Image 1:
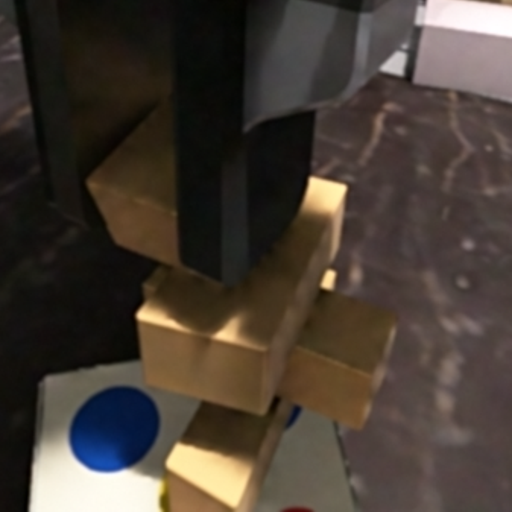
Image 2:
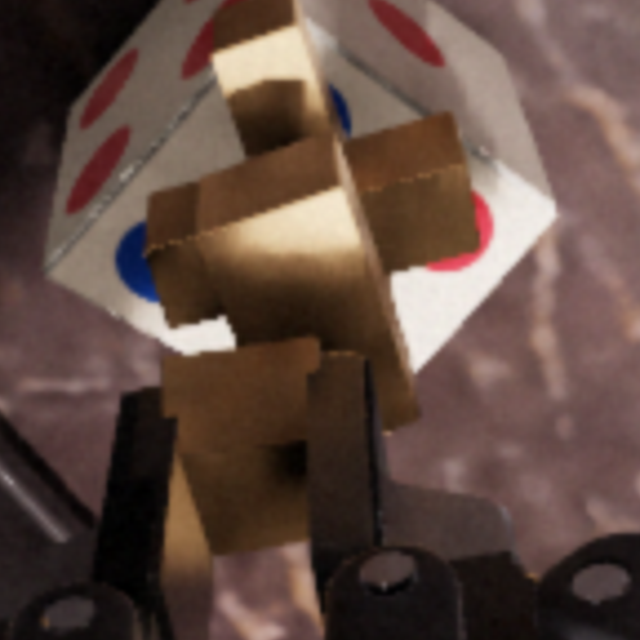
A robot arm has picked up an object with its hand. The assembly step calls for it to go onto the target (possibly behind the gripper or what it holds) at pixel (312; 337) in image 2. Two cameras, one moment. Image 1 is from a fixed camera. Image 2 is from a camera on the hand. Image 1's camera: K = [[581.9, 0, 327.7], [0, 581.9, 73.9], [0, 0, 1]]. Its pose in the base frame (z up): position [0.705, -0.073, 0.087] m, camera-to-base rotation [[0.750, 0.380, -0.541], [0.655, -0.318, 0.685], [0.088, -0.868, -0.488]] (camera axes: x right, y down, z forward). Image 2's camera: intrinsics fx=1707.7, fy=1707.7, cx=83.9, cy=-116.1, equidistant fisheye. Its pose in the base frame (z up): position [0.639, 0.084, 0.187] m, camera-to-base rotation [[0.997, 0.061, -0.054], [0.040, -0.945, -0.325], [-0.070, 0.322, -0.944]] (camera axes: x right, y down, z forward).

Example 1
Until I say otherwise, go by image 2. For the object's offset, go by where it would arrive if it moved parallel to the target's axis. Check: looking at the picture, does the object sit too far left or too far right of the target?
Too far left
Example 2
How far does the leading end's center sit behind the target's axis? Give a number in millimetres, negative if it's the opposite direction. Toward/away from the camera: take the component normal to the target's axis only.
4
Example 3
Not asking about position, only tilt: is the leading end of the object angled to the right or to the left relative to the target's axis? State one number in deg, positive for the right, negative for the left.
-0.6
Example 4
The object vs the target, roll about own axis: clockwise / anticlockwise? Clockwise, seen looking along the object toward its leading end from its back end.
clockwise
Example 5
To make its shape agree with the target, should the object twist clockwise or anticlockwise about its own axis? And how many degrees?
anticlockwise, 4.1 degrees
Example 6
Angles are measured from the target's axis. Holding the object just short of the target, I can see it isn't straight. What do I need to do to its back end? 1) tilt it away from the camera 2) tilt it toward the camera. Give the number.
2
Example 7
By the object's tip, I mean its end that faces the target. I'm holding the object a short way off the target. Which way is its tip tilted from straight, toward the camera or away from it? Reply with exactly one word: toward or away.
toward
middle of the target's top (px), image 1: (256, 240)
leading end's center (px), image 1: (206, 206)
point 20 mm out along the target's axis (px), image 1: (261, 133)
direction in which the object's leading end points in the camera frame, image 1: [0.04, 0.74, 0.67]
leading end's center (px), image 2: (257, 395)
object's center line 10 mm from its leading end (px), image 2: (260, 464)
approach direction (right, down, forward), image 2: [0.07, -0.32, 0.94]
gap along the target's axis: 6 mm
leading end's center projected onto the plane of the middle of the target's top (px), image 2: (256, 367)
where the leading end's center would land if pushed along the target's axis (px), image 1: (206, 234)
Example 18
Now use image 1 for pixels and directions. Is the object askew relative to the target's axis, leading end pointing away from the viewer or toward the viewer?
away
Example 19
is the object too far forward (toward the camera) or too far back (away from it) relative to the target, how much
too far back, 2 mm
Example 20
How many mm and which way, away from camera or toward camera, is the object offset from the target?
2 mm away from the camera.
